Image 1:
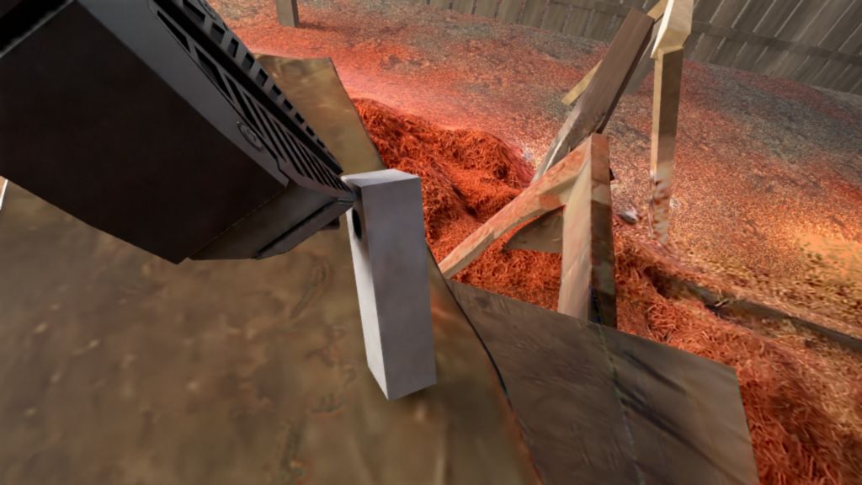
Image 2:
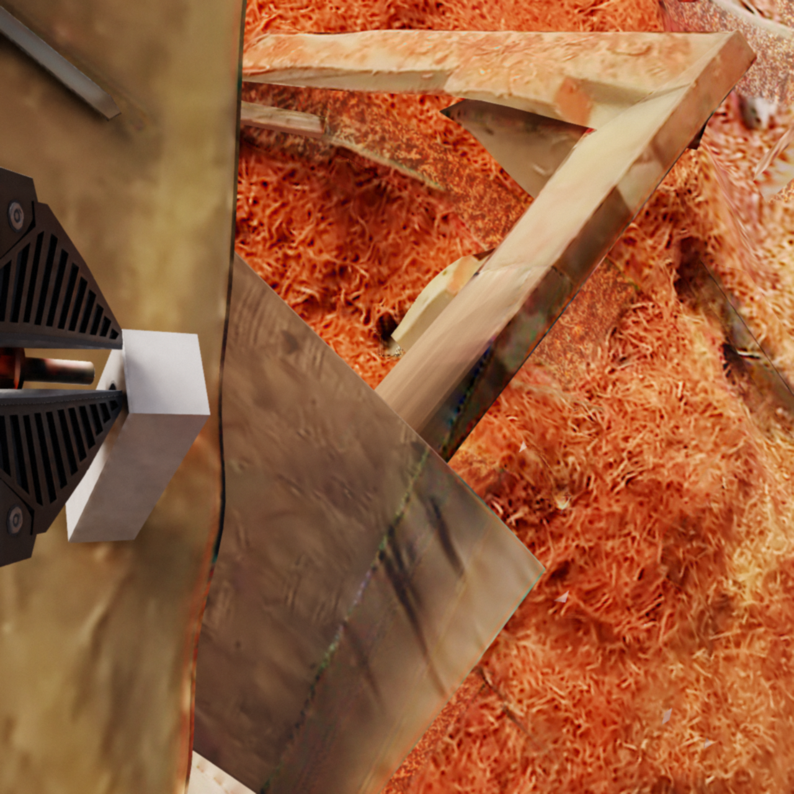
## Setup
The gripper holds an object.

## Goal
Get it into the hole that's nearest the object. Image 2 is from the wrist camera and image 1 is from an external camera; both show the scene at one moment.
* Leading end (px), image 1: (338, 221)
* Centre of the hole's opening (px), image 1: (356, 224)
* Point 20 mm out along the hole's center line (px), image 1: (290, 236)
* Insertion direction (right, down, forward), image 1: [0.89, -0.21, 0.40]
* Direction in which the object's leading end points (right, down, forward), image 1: [0.86, -0.11, 0.50]
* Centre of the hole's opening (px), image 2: (111, 403)
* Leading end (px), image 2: (91, 373)
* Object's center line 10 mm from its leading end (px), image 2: (49, 371)
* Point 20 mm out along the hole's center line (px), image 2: (21, 400)
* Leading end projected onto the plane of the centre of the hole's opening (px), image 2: (108, 374)
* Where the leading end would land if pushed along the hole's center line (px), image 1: (349, 219)

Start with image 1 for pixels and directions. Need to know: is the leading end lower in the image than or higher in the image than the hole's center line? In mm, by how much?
2.0 mm higher

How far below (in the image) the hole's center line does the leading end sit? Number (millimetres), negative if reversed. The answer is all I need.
-2.0

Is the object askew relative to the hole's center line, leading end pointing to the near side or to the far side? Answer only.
Far side

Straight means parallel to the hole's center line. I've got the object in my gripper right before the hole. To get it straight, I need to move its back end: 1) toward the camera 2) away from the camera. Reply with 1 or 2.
2

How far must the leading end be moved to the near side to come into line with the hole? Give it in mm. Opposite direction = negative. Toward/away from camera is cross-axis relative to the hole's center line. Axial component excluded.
8.1

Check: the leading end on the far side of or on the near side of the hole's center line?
Far side
